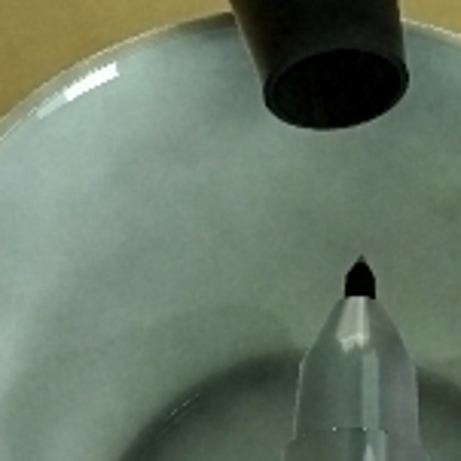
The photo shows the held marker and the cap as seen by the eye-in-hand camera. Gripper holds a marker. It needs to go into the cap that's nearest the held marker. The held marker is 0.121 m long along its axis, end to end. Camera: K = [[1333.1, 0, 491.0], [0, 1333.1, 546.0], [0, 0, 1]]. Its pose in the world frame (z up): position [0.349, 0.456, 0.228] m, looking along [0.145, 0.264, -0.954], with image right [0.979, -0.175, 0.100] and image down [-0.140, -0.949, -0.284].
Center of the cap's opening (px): (337, 88)
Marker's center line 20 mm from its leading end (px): (356, 422)
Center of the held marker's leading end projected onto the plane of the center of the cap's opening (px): (336, 103)
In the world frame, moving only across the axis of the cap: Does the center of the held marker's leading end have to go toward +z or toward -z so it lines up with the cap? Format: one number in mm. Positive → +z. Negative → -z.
+2.7
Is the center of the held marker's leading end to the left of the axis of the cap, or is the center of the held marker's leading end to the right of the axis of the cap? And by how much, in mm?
Left, 0.3 mm
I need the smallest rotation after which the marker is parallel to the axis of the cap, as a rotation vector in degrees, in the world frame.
[4, 0, 10]
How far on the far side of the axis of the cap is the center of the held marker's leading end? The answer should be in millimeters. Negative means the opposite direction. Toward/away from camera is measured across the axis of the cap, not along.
+2.7
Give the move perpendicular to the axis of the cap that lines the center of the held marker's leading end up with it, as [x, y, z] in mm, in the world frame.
[0.1, 0.0, 2.7]
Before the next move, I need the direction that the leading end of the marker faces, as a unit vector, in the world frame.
[0.17, 0.98, -0.05]
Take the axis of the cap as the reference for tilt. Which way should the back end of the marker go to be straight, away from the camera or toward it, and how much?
Away from the camera, 4 degrees.
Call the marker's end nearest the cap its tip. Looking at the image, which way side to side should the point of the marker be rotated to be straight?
Left
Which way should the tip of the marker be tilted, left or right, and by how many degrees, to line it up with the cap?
Left, 10 degrees
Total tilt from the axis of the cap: 10°
